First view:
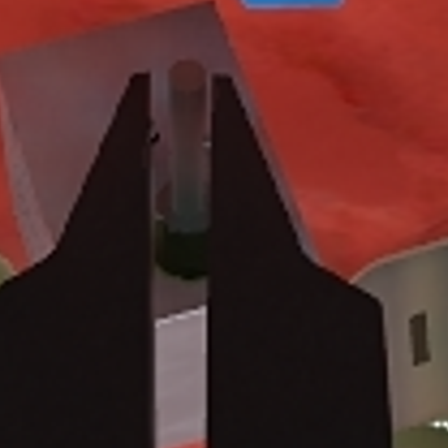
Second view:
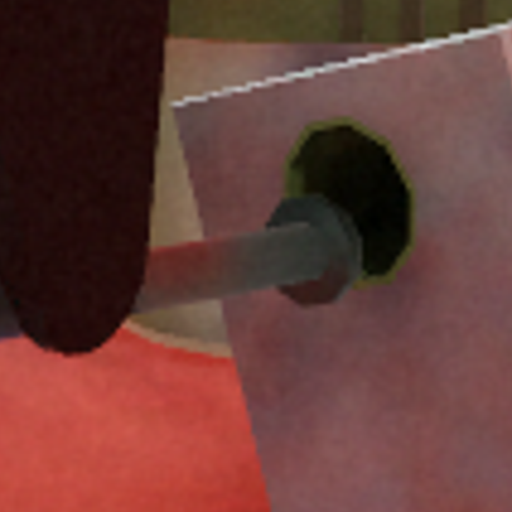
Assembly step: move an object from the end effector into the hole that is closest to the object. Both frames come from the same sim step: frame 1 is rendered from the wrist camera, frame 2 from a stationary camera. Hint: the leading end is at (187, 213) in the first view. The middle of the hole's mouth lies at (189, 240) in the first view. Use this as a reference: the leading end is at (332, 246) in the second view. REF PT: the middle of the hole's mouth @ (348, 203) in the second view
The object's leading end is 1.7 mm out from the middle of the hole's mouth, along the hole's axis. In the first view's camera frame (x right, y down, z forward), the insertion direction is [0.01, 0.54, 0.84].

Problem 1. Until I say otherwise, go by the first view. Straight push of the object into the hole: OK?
Not yet. Tilt the object's tail end 5° away from the camera, pivoting on its leading end. Move the object 2 mm towards the camera. Then slide it straight in.
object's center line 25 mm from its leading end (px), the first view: (187, 95)
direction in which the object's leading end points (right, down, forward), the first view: [0.02, 0.47, 0.88]
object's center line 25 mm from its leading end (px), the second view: (24, 303)
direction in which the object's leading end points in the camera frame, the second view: [0.75, -0.02, 0.66]
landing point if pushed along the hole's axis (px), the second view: (351, 240)
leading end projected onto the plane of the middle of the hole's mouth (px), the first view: (187, 221)
